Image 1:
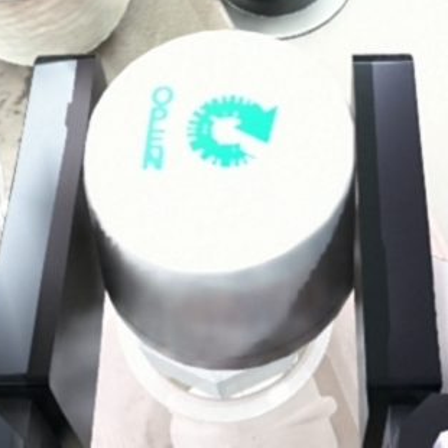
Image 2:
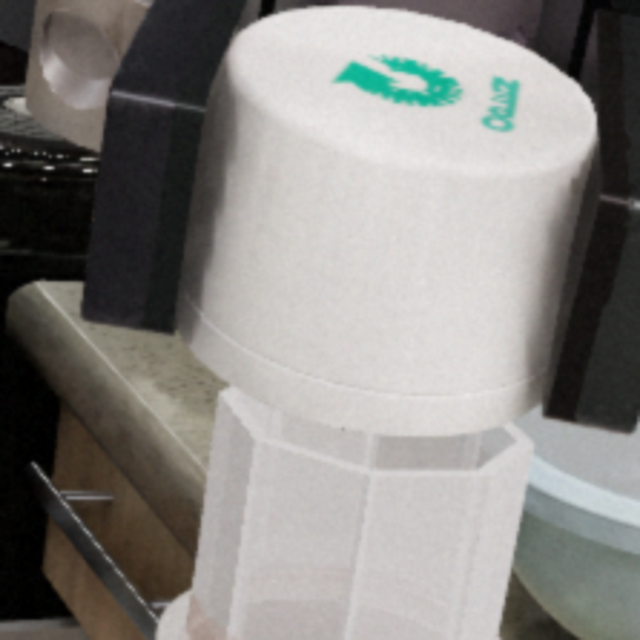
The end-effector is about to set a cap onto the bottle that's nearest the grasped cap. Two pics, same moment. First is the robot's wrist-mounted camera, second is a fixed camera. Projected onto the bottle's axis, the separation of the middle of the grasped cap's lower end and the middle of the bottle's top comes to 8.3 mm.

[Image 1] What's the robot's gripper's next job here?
Swing the cap's top 12° down in the image, pivoting on its leading end. Move the cap 1.9 mm left and 2.1 mm down in the image. Then push it straight on.
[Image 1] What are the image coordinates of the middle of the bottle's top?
(219, 267)
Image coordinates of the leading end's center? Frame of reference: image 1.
(231, 235)
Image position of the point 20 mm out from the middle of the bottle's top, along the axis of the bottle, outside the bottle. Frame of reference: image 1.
(211, 229)
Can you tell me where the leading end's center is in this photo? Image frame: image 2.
(368, 331)
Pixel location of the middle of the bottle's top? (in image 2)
(377, 417)
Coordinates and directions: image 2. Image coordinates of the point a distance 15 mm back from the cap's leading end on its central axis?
(399, 172)
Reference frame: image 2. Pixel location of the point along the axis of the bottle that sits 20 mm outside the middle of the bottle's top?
(413, 195)
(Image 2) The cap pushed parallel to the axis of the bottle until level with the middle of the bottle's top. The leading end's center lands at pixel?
(354, 422)
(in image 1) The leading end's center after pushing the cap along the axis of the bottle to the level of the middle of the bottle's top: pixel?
(233, 251)
